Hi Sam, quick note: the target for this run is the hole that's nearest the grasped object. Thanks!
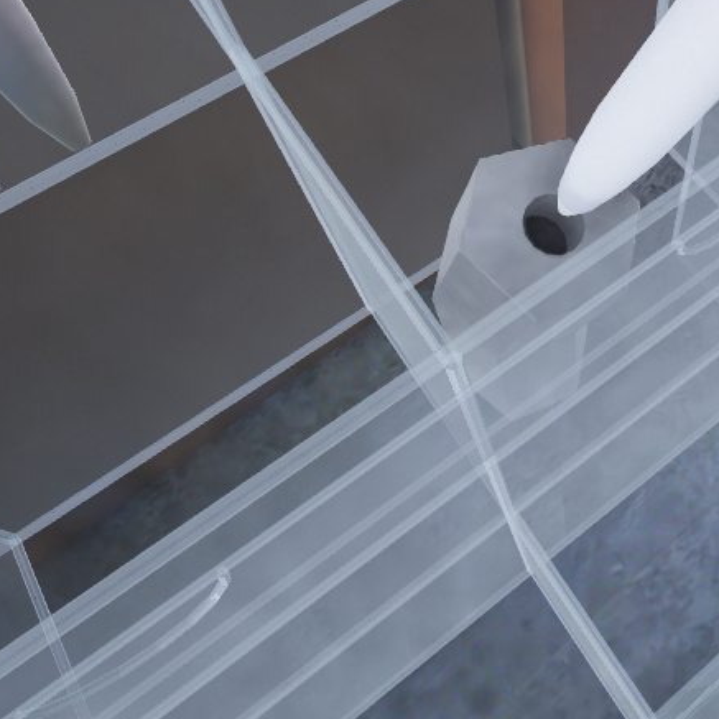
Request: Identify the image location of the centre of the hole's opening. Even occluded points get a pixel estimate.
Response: [554, 224]

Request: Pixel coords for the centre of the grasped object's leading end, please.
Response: [565, 208]

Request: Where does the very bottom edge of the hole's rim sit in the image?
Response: [553, 255]

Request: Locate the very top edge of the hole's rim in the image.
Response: [554, 193]

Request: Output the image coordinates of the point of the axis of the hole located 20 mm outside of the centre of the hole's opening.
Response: [590, 178]

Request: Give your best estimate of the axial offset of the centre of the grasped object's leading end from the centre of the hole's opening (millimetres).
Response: 1.2 mm

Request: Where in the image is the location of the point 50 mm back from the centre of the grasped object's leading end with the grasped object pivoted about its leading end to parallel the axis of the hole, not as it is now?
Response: [687, 56]

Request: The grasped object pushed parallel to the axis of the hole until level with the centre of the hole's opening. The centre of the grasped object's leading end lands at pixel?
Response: [563, 210]

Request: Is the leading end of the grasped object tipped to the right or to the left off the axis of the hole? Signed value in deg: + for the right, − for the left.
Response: -1

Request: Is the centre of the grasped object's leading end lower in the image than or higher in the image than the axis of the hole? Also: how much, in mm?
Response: higher, 2.4 mm

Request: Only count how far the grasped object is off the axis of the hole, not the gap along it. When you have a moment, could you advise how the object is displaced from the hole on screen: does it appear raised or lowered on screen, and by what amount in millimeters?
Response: Raised, 2.4 mm

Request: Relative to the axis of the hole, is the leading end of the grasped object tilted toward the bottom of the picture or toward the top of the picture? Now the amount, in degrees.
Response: down, 1°
